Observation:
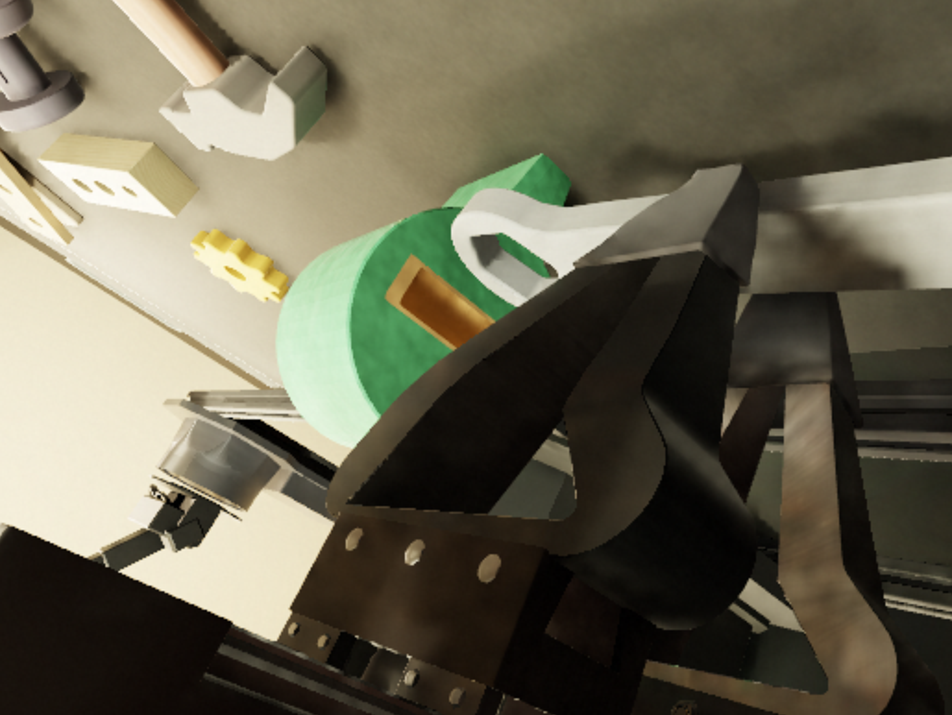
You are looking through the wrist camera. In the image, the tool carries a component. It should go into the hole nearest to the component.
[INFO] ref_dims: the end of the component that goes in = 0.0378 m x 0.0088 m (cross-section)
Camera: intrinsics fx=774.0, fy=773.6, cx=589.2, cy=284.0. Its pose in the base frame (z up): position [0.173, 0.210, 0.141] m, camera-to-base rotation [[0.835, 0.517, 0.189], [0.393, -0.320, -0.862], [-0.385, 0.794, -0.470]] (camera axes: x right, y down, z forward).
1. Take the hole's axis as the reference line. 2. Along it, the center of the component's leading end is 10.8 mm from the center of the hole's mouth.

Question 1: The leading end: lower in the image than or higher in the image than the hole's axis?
higher

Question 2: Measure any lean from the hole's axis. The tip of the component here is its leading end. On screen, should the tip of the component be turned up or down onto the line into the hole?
down

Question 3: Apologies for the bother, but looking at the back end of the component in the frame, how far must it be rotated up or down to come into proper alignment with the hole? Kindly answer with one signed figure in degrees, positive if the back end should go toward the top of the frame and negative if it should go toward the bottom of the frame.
+6.1°

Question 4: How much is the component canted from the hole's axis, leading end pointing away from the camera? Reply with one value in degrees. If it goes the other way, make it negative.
-1.4

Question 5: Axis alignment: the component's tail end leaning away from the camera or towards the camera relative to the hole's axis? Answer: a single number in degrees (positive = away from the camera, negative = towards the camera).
1.4

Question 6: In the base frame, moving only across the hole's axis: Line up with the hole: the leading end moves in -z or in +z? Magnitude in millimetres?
13 mm +z

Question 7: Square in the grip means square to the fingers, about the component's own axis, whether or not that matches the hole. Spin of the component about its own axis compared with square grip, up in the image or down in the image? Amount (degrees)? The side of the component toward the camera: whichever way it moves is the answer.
4.7° up

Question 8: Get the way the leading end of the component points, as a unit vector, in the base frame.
[-0.42, -0.90, -0.06]

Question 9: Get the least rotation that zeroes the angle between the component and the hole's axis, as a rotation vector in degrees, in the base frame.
[-3, 1, 5]

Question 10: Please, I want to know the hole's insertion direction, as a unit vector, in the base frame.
[-0.34, -0.94, 0.00]

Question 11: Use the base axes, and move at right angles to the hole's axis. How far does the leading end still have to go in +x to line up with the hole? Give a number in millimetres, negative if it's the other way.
11
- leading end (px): (480,261)
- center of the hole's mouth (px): (467,330)
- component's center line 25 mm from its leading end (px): (542,256)
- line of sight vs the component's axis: 35.6°
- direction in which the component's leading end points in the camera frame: [-0.69, 0.02, 0.73]
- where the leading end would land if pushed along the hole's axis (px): (458,267)
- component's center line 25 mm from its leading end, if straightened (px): (538,246)
